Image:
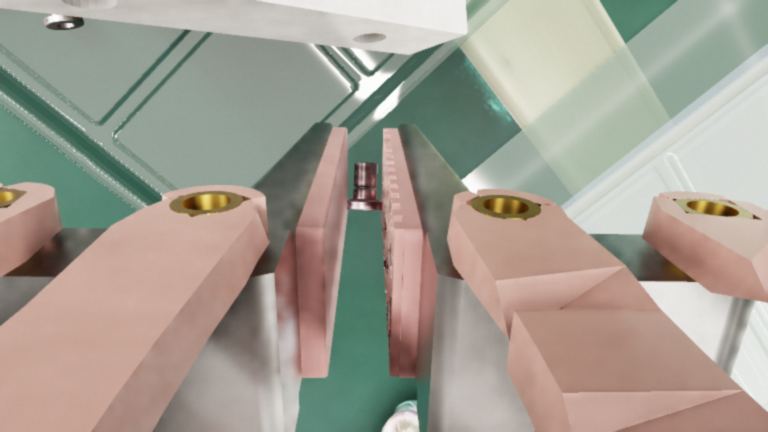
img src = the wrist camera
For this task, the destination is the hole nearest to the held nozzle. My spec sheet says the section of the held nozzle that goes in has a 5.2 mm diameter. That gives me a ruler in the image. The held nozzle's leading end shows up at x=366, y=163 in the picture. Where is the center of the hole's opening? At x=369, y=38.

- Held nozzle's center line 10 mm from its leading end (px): x=364, y=209
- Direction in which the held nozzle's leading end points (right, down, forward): [0.03, -1.00, 0.00]
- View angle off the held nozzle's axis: 84°
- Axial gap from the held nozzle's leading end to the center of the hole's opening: 25.8 mm
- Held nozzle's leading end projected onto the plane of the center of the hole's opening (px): x=355, y=43
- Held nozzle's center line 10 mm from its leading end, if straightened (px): x=370, y=208
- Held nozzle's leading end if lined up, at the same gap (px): x=380, y=161
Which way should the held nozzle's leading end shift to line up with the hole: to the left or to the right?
Right
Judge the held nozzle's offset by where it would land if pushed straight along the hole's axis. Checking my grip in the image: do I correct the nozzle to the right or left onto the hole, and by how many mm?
Right, 3.0 mm
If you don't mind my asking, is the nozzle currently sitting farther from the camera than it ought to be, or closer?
farther
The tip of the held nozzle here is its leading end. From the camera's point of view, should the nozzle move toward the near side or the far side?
Toward the near side.
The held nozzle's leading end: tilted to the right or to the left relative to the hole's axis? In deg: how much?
Right, 7°
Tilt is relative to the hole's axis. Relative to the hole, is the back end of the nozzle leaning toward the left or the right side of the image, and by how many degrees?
Toward the left side, 7 degrees
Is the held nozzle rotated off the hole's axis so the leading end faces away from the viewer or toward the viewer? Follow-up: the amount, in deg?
Away, 5°
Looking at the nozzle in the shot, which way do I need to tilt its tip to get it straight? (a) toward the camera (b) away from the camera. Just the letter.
a
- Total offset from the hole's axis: 4.5 mm
